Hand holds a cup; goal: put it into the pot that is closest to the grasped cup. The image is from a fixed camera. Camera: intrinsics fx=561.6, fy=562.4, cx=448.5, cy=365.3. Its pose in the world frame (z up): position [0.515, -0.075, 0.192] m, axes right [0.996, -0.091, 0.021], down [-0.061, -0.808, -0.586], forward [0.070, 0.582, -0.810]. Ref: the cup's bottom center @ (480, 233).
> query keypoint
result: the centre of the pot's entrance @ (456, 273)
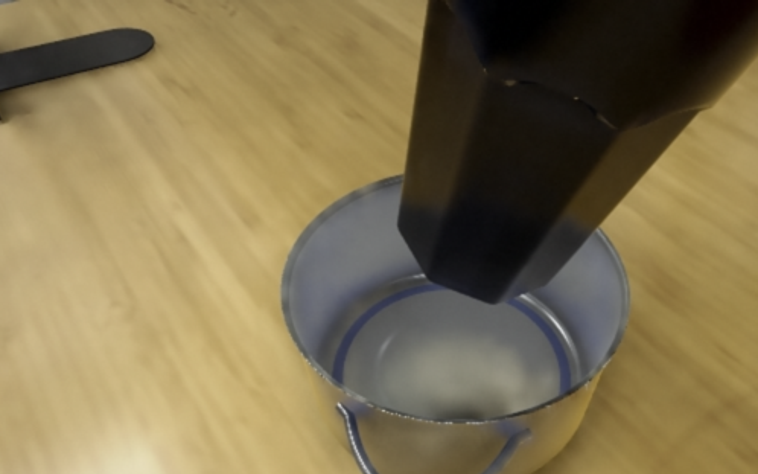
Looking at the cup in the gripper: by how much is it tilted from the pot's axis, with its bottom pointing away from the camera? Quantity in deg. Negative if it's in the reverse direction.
9

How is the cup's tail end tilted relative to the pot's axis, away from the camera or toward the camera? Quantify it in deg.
toward, 9 degrees

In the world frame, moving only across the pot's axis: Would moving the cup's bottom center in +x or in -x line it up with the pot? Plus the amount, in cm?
-x, 0.83 cm

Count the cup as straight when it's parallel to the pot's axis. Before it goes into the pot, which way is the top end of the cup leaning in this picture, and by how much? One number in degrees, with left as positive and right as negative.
-13°

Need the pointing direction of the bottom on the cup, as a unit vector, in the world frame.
[-0.20, 0.19, -0.96]

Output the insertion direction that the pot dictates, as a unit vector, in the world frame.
[0.00, 0.00, -1.00]

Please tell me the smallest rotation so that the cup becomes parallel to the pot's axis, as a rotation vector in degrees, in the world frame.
[-11, -12, 0]

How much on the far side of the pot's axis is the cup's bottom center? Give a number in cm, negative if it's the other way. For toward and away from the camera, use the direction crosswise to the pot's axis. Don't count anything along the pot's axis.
0.78

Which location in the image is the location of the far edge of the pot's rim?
(464, 171)

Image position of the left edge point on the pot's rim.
(289, 263)

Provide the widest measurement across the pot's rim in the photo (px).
339 px

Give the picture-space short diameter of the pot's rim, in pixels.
246 px

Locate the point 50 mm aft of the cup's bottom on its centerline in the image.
(537, 108)

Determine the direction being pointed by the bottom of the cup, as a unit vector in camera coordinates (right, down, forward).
[-0.24, 0.42, 0.88]

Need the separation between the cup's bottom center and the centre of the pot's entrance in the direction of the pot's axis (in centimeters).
1.12 cm

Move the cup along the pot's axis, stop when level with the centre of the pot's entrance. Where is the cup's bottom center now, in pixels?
(478, 258)

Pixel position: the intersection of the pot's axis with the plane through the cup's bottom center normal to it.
(457, 248)
